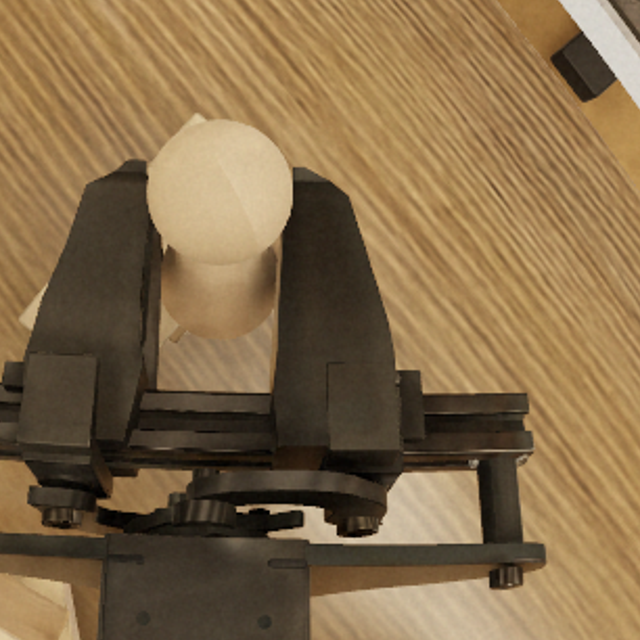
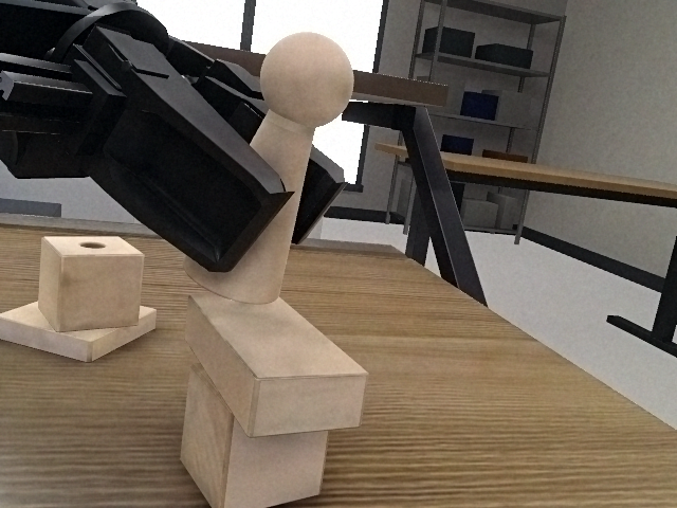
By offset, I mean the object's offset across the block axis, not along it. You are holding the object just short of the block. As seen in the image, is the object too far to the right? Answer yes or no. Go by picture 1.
Yes

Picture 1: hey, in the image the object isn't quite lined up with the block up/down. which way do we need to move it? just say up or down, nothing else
up

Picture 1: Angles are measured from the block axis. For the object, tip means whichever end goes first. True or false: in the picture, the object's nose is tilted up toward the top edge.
False

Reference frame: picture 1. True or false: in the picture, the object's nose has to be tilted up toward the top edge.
True
